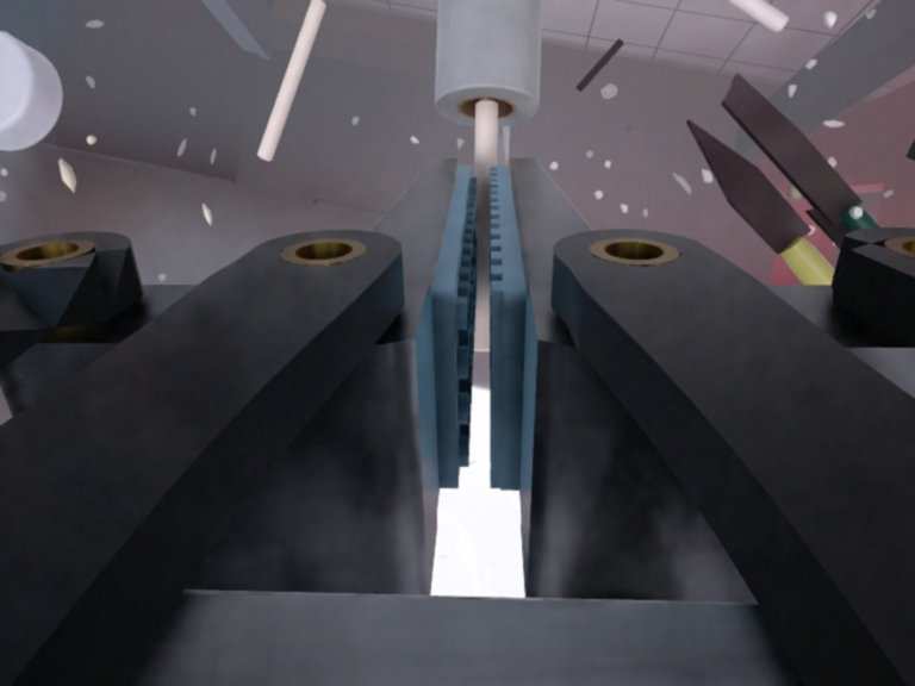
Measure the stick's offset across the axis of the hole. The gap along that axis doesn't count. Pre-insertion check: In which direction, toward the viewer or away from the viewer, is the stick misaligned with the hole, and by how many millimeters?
Toward the viewer, 3.5 mm

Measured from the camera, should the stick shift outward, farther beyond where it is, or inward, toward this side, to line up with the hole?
Outward

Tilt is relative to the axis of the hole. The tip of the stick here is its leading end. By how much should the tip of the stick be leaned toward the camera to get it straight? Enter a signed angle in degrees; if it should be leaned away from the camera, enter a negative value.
-2°

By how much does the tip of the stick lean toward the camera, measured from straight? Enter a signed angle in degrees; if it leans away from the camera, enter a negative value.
2°
